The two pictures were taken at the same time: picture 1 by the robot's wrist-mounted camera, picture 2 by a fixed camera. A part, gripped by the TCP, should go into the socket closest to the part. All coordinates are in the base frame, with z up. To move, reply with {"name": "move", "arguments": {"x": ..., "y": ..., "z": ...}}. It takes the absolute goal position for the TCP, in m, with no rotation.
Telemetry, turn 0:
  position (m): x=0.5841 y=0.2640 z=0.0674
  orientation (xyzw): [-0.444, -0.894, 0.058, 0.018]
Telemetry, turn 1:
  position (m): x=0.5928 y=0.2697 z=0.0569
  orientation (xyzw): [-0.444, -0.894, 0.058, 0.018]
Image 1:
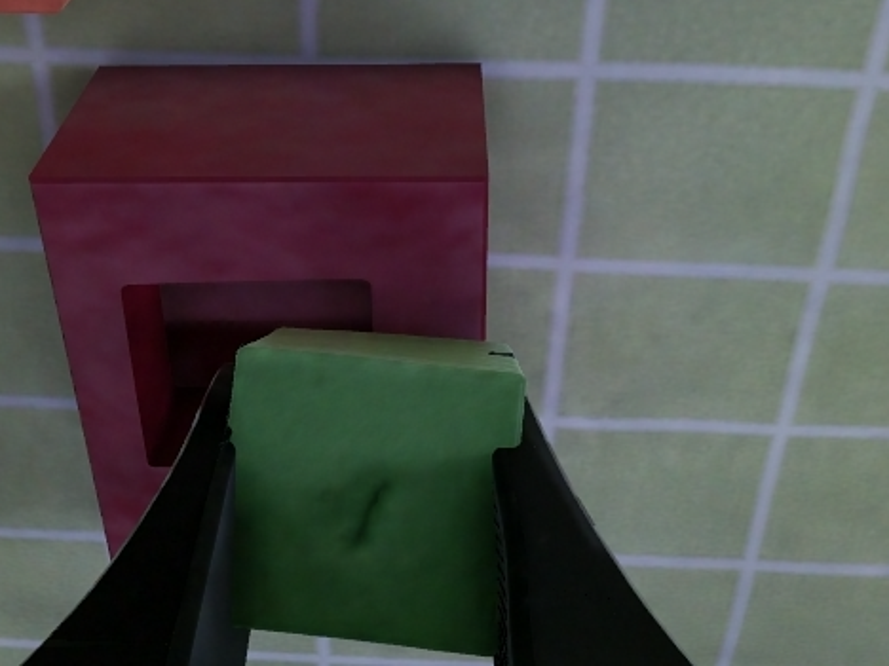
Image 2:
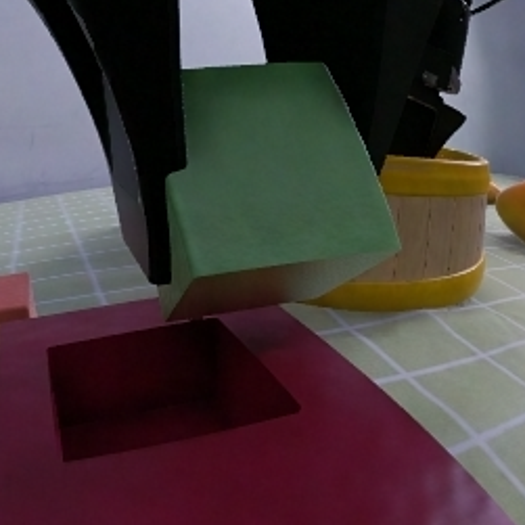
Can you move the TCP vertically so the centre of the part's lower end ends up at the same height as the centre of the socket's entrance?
{"name": "move", "arguments": {"x": 0.5928, "y": 0.2697, "z": 0.0435}}
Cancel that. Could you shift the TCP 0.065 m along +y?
{"name": "move", "arguments": {"x": 0.5928, "y": 0.3347, "z": 0.0569}}
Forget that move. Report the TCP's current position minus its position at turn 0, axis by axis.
x=0.0087 y=0.0057 z=-0.0105
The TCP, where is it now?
x=0.5928 y=0.2697 z=0.0569
